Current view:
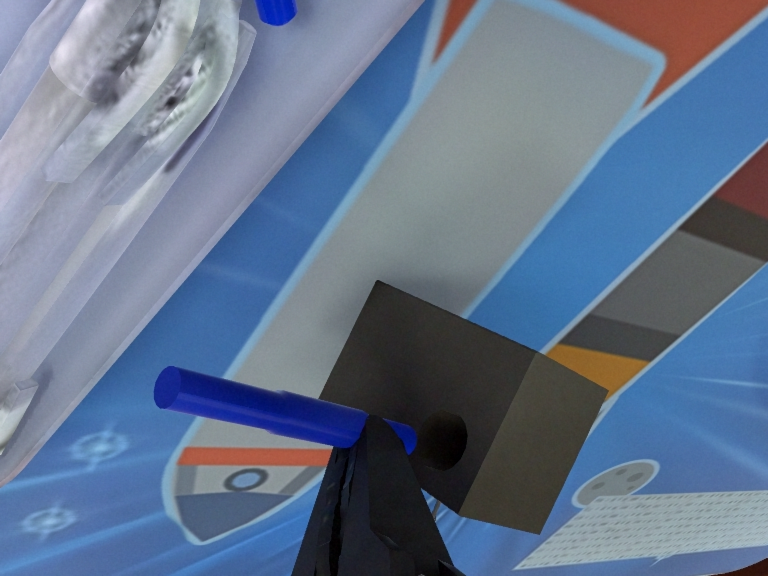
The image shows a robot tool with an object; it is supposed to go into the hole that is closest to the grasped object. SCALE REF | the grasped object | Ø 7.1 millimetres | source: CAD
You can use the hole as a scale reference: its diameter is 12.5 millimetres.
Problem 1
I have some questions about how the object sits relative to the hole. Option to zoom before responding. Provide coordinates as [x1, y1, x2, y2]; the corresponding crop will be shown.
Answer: [250, 330, 470, 550]
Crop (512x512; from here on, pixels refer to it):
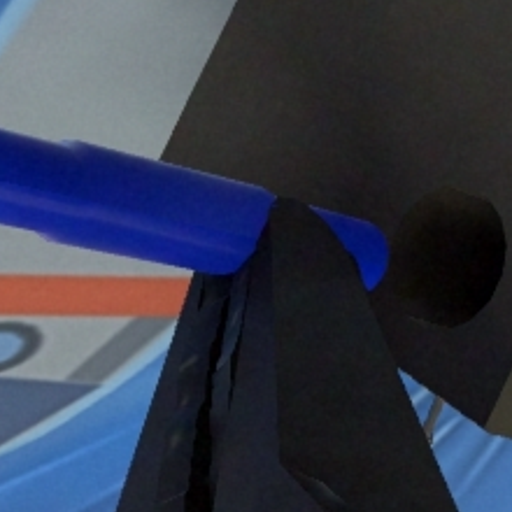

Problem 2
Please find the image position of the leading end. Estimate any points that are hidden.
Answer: (367, 259)

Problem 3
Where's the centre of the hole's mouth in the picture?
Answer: (446, 256)

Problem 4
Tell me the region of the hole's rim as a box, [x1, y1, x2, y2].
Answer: [388, 185, 506, 330]

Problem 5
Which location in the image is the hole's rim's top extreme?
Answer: (467, 186)

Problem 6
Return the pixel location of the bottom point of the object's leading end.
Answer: (357, 294)

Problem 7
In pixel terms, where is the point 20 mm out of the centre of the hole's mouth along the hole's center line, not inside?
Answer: (296, 205)

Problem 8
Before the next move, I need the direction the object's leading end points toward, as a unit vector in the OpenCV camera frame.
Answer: [0.63, 0.28, 0.73]

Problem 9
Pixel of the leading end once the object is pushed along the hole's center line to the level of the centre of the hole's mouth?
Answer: (441, 283)

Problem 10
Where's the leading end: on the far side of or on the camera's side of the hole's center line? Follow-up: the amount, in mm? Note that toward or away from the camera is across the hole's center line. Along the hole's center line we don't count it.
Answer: 0.3 mm to the camera's side

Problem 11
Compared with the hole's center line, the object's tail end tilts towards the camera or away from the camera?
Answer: towards

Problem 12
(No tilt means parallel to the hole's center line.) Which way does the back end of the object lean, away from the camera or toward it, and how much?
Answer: Toward the camera, 3 degrees.

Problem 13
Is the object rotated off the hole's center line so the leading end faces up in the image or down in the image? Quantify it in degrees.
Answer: 3° up

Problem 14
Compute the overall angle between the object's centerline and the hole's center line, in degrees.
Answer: 4
